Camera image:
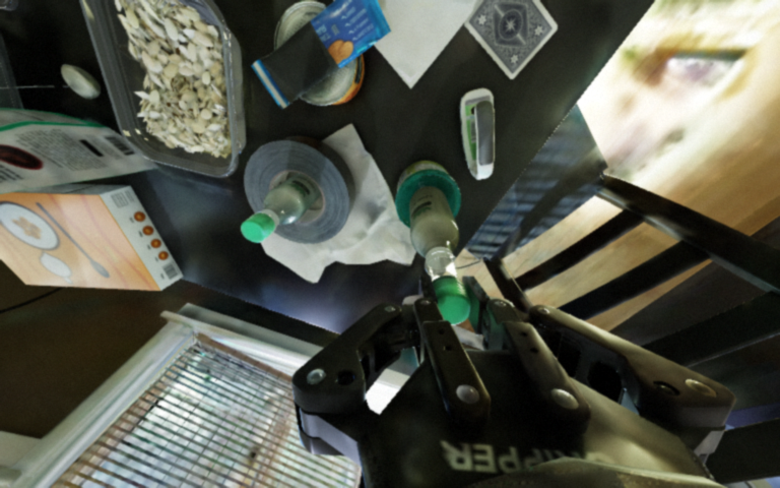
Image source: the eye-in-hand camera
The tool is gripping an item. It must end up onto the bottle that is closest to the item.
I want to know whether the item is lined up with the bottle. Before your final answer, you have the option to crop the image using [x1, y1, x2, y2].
[390, 230, 500, 340]
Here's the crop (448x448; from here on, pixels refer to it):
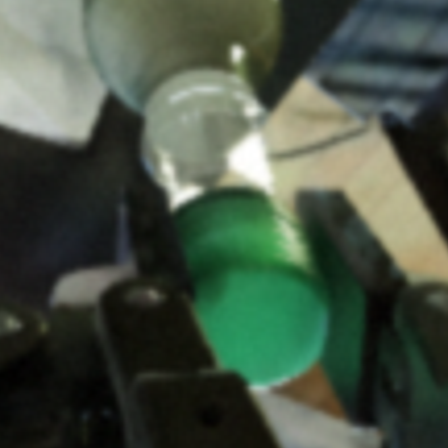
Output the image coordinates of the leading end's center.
(229, 247)
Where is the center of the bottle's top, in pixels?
(220, 208)
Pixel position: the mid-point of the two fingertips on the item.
(226, 238)
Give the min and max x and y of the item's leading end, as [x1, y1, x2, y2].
[155, 185, 304, 305]
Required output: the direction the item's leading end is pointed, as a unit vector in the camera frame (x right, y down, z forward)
[0.06, -0.43, 0.90]
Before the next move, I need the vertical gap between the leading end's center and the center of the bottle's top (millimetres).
10.1
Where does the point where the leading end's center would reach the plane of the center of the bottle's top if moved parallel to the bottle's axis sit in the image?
(221, 209)
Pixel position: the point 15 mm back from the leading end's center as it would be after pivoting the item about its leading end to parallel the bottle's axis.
(242, 312)
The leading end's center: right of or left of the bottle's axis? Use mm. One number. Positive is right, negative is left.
0.1
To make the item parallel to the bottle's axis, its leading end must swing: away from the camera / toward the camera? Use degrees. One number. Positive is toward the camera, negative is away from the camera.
5
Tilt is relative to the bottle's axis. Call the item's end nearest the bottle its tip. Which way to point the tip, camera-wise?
Toward the camera.
